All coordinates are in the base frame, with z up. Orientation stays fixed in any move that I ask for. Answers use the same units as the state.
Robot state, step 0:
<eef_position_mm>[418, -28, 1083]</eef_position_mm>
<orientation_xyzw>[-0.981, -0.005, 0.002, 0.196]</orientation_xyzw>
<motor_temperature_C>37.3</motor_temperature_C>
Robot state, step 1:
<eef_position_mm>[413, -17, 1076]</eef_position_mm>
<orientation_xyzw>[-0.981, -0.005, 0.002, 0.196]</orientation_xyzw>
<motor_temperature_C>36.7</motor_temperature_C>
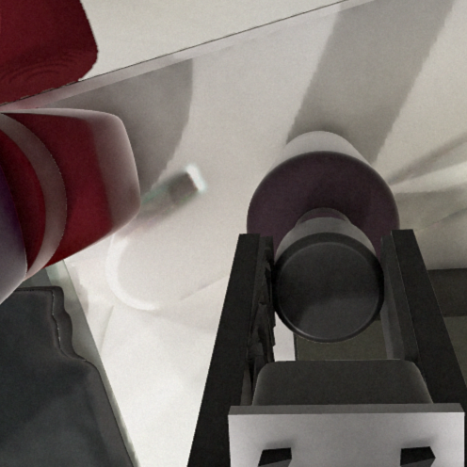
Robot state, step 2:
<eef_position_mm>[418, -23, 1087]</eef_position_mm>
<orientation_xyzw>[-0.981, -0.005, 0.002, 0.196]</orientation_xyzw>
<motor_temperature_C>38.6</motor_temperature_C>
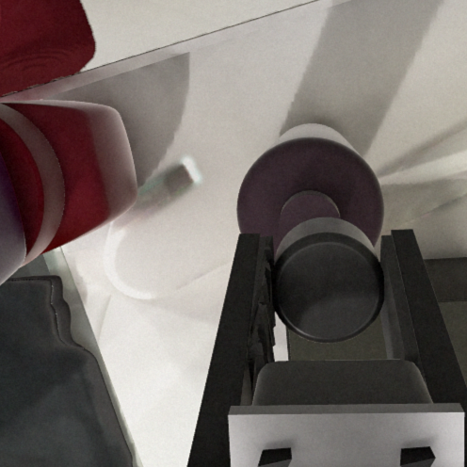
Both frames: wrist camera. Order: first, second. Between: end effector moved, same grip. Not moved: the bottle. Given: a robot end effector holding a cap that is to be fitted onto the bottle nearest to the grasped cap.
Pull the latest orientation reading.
[-0.981, -0.005, 0.002, 0.196]
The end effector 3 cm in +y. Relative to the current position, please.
[0, 30, 0]
